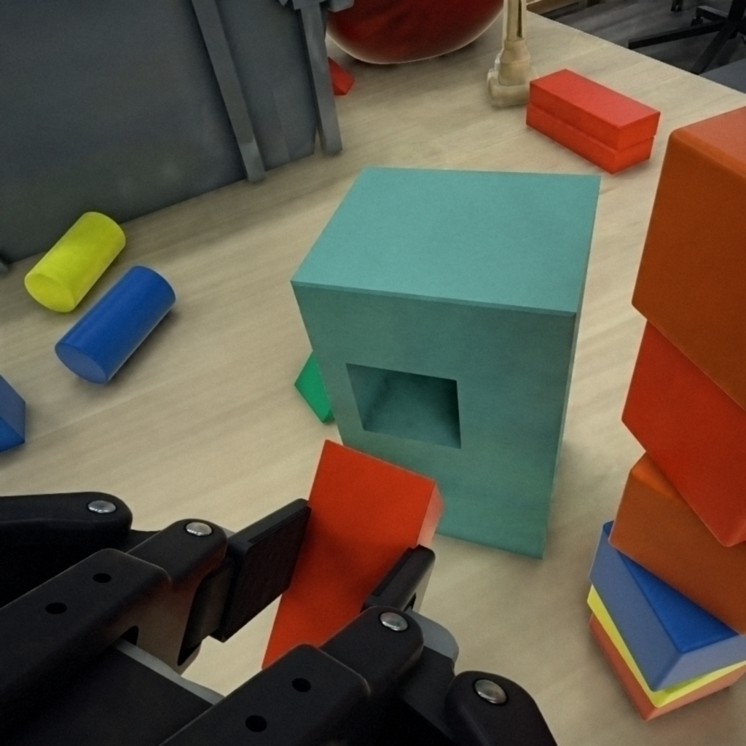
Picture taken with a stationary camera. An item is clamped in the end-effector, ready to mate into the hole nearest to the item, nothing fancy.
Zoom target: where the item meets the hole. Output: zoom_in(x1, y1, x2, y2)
zoom_in(260, 230, 710, 680)
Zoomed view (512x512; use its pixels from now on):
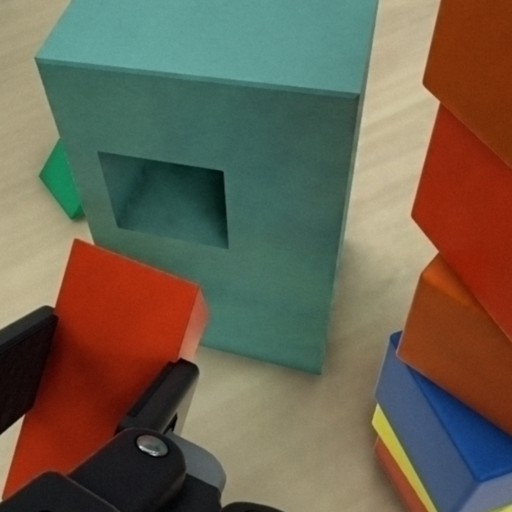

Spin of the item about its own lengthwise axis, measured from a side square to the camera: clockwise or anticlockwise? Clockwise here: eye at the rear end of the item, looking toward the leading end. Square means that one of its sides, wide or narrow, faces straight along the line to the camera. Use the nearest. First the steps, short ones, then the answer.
Across its leading end, its midline runs from (89,255) to (205,300)
Square to the camera, that would run from (87,252) to (204,303)
So it's rolled about 14° anticlockwise
=> anticlockwise

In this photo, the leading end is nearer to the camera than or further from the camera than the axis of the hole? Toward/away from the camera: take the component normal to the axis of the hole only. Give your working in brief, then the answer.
Leading end at (145,277), hole at (165,202)
Gap along the axis ≈ 19.5 mm
Pushed straight in, it lands at (170,212)
Its miss has a component of 7.7 px further from the camera
Scale that way ≈ 2.31 px/mm
Offset = 7.7 / 2.31 = 3.3 mm
=> further

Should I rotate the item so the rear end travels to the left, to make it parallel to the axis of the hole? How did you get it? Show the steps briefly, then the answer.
Leading end at (145,277)
30 mm back along its center line: (92,404)
If it were straight, that would be at (99,400)
The difference has a component of 5.5 px to the left
At about 4.77 px/mm, that's 5.5 / 4.77 = 1.2 mm
Its rear end leans asin(1.2 / 30) = 2° that way, so its leading end points to the right
=> no

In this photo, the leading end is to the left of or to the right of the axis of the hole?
right

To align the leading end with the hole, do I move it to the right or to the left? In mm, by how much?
left, 2.0 mm

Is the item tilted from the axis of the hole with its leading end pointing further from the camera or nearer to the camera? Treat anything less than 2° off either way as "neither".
nearer

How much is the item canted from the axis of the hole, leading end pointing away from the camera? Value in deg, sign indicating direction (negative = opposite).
-19

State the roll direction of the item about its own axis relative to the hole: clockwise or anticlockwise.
clockwise

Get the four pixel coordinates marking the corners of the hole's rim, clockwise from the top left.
(96,151), (223,170), (228,249), (117,227)

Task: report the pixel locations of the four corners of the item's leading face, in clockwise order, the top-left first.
(74,237), (199,285), (209,313), (103,271)

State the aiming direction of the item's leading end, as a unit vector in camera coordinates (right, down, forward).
[0.40, -0.86, 0.31]

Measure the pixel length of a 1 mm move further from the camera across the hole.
2.3

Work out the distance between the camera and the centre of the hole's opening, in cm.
16.4 cm

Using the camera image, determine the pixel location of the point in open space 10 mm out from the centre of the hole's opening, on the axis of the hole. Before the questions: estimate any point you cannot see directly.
(152,234)
